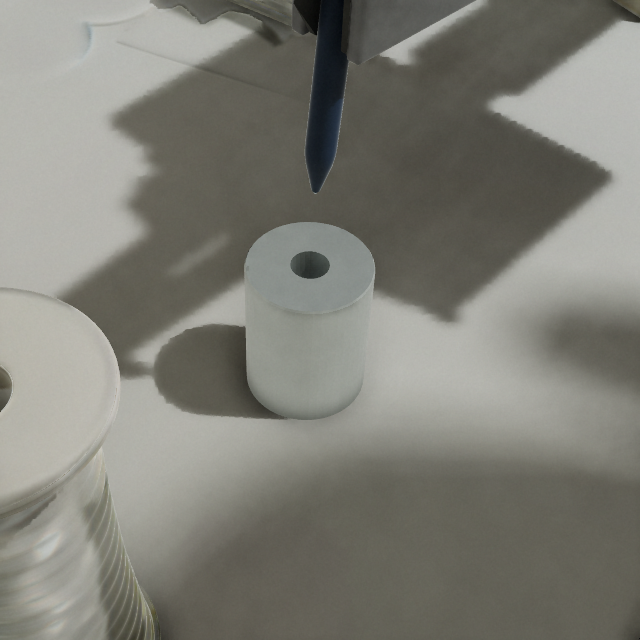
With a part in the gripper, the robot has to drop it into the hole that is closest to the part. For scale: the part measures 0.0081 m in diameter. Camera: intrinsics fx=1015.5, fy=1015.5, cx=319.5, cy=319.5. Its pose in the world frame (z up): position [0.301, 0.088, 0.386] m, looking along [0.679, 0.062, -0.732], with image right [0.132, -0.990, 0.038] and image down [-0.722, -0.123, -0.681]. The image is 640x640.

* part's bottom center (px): (315, 194)
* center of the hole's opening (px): (310, 264)
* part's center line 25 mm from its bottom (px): (325, 112)
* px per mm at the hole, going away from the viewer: 2.4
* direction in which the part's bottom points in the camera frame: [-0.10, 0.72, 0.69]
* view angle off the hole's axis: 46 degrees
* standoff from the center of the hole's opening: 28.7 mm
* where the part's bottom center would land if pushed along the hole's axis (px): (311, 272)

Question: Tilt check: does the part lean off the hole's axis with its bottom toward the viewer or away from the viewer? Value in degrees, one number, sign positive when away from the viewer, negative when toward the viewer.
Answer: -3

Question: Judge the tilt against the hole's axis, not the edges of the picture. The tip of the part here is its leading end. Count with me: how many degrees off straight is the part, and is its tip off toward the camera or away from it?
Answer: 3 degrees, toward the camera.

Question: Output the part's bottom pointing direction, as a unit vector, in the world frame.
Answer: [-0.06, 0.06, -1.00]

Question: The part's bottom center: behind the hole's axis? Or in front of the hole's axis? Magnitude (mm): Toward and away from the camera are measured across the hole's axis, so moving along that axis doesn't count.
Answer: 3.1 mm in front

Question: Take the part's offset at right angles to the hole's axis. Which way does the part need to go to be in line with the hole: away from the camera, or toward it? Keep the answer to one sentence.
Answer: It needs to go away from the camera.

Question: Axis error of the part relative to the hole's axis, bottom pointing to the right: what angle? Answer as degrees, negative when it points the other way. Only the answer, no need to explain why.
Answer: -4

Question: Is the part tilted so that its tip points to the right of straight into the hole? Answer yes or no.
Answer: no
